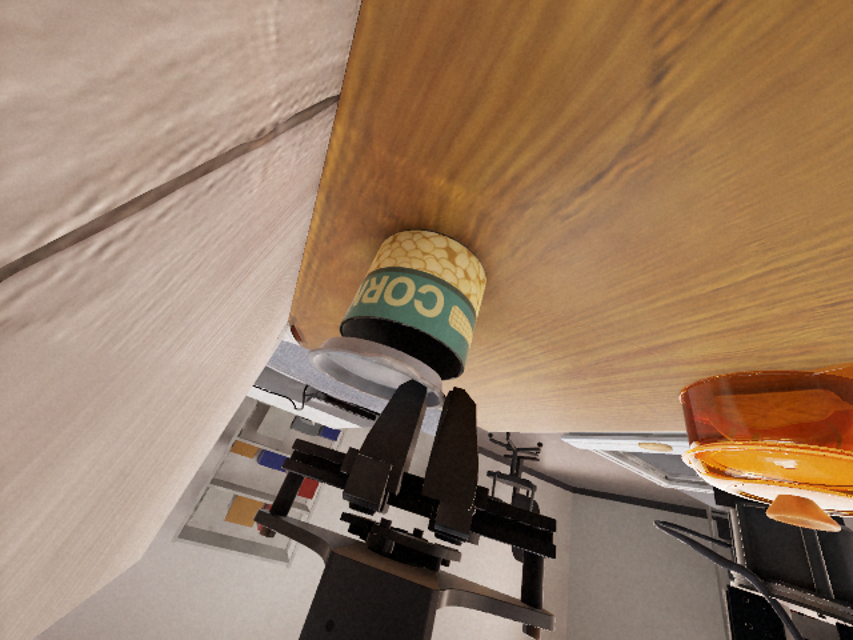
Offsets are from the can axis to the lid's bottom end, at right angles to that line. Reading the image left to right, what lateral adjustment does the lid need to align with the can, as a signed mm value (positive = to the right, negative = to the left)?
+5.6 mm
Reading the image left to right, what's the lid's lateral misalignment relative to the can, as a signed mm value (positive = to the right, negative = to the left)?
-5.6 mm
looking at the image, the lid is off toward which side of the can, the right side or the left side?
the left side
